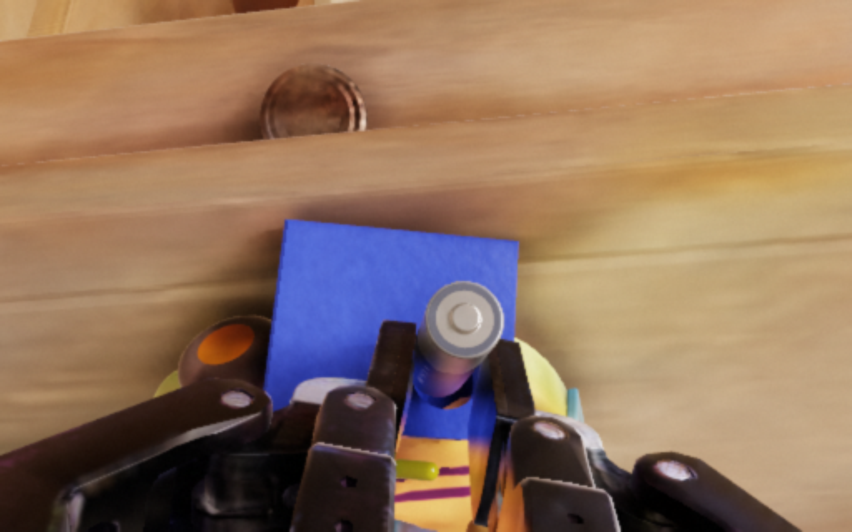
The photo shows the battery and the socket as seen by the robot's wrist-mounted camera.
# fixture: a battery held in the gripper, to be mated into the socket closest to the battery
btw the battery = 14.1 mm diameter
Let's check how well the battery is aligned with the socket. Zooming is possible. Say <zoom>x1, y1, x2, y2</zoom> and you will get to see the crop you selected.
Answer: <zoom>340, 270, 510, 440</zoom>
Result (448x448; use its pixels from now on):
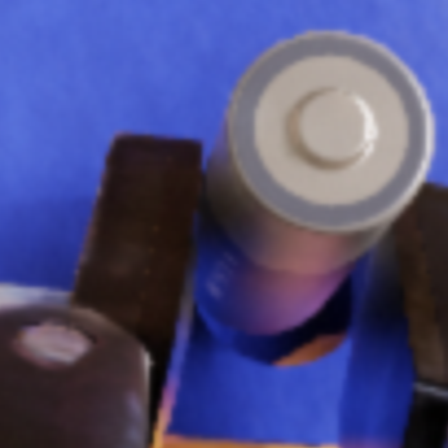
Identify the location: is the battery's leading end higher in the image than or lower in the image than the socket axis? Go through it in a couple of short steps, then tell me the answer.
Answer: Leading end at [258, 255], socket at [282, 275]
Gap along the axis ≈ 1.4 mm
Pushed straight in, it lands at [257, 257]
Its miss has a component of 17.1 px up in the image
Scale that way ≈ 11.19 px/mm
Offset = 17.1 / 11.19 = 1.5 mm
So: higher
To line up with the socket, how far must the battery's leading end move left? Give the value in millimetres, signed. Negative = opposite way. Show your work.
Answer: Leading end at [258, 255], socket at [282, 275]
Gap along the axis ≈ 1.4 mm
Pushed straight in, it lands at [257, 257]
Its miss has a component of 25.2 px left
Scale that way ≈ 11.3 px/mm
Offset = 25.2 / 11.3 = 2.2 mm
So: -2.2
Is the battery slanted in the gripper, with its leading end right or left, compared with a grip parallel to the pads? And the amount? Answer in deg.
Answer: 1° left
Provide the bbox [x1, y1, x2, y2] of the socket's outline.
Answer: [192, 187, 372, 365]
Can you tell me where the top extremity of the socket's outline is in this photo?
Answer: [281, 186]
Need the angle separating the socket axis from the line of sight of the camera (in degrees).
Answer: 11
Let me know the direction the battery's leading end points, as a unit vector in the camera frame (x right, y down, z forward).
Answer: [-0.08, 0.29, 0.95]
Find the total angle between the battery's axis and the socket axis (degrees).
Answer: 0
